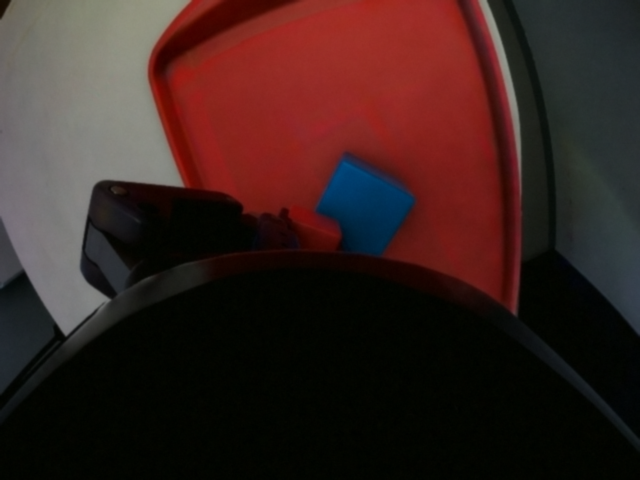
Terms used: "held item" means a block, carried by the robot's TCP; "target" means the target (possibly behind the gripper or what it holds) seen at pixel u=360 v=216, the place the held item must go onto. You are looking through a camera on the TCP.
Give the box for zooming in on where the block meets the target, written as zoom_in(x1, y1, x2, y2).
zoom_in(70, 100, 450, 480)
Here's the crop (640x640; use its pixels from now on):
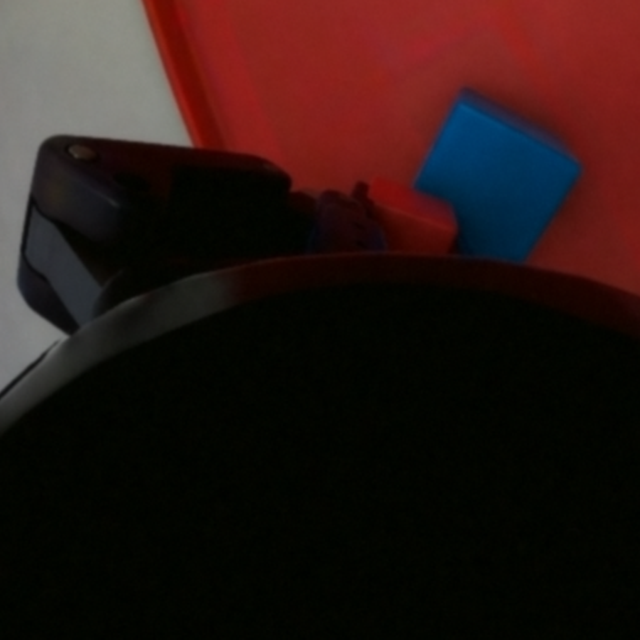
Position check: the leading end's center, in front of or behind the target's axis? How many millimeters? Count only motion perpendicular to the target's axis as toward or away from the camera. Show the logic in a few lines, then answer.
Leading end at (399, 225), target at (489, 195)
Gap along the axis ≈ 4.7 mm
Pushed straight on, it lands at (401, 220)
Its miss has a component of 41.1 px away from the viewer
Scale that way ≈ 2.6 px/mm
Offset = 41.1 / 2.6 = 15.8 mm
Answer: behind, 15.8 mm
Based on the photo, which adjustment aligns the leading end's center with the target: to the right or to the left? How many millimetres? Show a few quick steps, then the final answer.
Leading end at (399, 225), target at (489, 195)
Gap along the axis ≈ 4.7 mm
Pushed straight on, it lands at (401, 220)
Its miss has a component of 81.3 px to the left
Scale that way ≈ 2.79 px/mm
Offset = 81.3 / 2.79 = 29.1 mm
Answer: right, 29.1 mm
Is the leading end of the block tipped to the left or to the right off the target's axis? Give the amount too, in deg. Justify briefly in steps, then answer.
Leading end at (399, 225)
20 mm back along its center line: (397, 245)
If it were straight, that would be at (390, 250)
The difference has a component of 6.8 px to the right
At about 3.14 px/mm, that's 6.8 / 3.14 = 2.2 mm
Its rear end leans asin(2.2 / 20) = 6° that way, so its leading end points to the left
Answer: left, 6 deg
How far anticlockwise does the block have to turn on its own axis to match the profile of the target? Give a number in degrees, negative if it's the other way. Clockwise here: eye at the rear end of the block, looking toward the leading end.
-5
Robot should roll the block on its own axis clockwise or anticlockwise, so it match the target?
clockwise
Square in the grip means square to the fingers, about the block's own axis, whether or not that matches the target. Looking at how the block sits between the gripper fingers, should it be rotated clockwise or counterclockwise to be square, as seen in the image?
Clockwise
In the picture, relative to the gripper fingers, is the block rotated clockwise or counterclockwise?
It's rotated counterclockwise.
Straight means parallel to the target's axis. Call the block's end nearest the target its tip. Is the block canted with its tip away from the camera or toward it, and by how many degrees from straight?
Tip away from the camera, 6°
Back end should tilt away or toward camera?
away
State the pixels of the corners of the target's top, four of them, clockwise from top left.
(458, 100), (584, 168), (514, 279), (396, 221)
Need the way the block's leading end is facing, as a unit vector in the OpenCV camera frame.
[-0.01, -0.33, 0.94]
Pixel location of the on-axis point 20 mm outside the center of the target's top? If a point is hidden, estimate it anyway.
(490, 216)
